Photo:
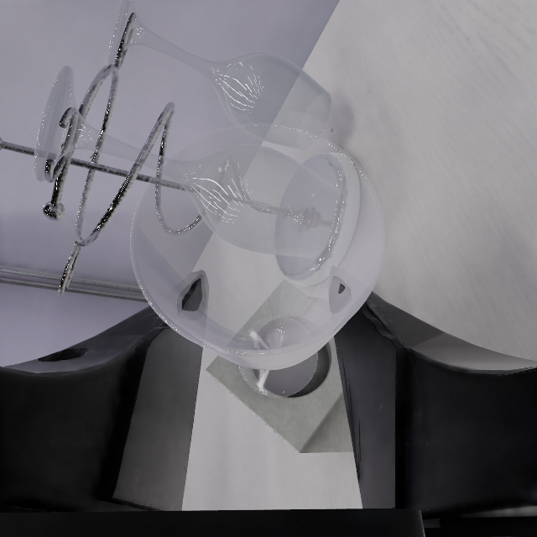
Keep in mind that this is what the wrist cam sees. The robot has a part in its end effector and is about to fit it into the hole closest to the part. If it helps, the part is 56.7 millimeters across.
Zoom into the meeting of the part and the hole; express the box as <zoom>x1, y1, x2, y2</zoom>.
<zoom>210, 150, 490, 430</zoom>
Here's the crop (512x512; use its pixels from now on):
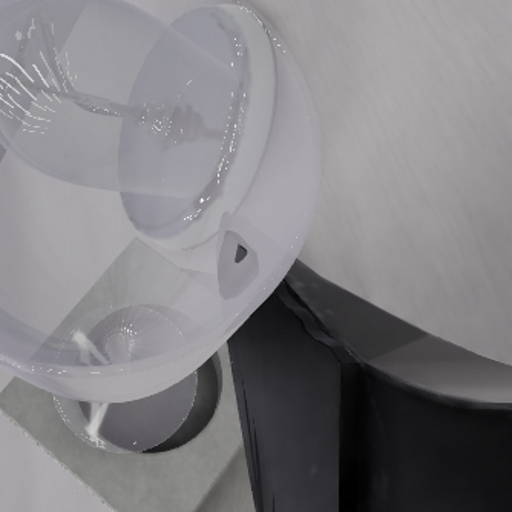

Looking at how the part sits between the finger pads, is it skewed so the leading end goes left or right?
Right

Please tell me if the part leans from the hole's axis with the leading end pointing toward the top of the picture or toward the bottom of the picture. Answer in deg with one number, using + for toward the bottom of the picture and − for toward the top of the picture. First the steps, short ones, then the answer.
Leading end at x=123, y=376
50 mm back along its center line: x=120, y=354
If it were straight, that would be at x=119, y=341
The difference has a component of 13.4 px toward the bottom of the picture
At about 3.05 px/mm, that's 13.4 / 3.05 = 4.4 mm
Its tail end leans asin(4.4 / 50) = 5° that way, so its leading end points toward the top of the picture
So: -5

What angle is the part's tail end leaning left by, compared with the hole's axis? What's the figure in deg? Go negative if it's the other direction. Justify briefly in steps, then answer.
Leading end at x=123, y=376
50 mm back along its center line: x=120, y=354
If it were straight, that would be at x=119, y=341
The difference has a component of 0.5 px right
At about 3.09 px/mm, that's 0.5 / 3.09 = 0.2 mm
Its tail end leans asin(0.2 / 50) = 0° that way
So: 0
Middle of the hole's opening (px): x=147, y=375
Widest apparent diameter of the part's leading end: 149 px
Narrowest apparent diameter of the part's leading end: 146 px
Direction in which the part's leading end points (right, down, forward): [0.04, 0.35, 0.94]

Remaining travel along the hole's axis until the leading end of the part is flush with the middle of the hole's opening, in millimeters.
Can't tell exactly when looking along the axis: about 0 to 13 mm. A look from the side would settle it.
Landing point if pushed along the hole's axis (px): x=124, y=380
